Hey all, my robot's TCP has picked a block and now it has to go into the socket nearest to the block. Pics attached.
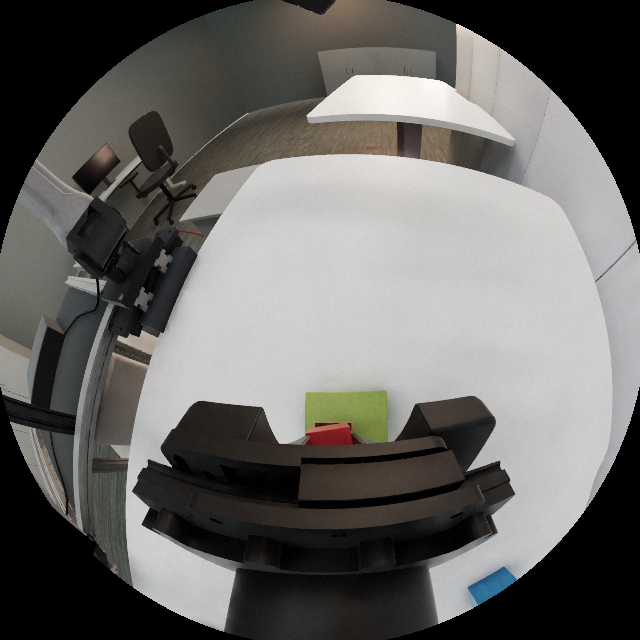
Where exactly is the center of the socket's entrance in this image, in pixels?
(332, 441)
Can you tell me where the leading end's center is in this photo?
(330, 443)
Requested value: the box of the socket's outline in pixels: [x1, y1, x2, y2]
[314, 422, 351, 459]
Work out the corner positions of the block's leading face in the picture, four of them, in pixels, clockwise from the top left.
(308, 427), (346, 422), (352, 458), (315, 464)
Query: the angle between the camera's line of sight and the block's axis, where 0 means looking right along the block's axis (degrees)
12
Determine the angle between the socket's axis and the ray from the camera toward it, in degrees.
11
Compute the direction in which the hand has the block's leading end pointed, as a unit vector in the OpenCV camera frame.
[0.05, 0.34, 0.94]
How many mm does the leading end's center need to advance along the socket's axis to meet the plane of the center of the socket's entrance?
Can't tell exactly when looking along the axis: probably 0 to 18 mm. A look from the side would settle it.
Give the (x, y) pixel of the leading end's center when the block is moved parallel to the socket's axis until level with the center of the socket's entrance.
(332, 441)
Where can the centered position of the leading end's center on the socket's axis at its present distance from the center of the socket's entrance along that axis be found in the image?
(330, 443)
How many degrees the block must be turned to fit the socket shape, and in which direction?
10° clockwise
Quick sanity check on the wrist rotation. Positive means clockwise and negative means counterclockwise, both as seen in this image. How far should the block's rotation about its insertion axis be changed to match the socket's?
10°
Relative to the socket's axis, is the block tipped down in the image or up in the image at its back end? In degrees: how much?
Unclear from this view: somewhere between 6° up and 28° down. A closer look or another angle would help.
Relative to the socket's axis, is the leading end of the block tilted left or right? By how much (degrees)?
Unclear from this view: probably between 37° left and 3° left. A closer look or another angle would help.
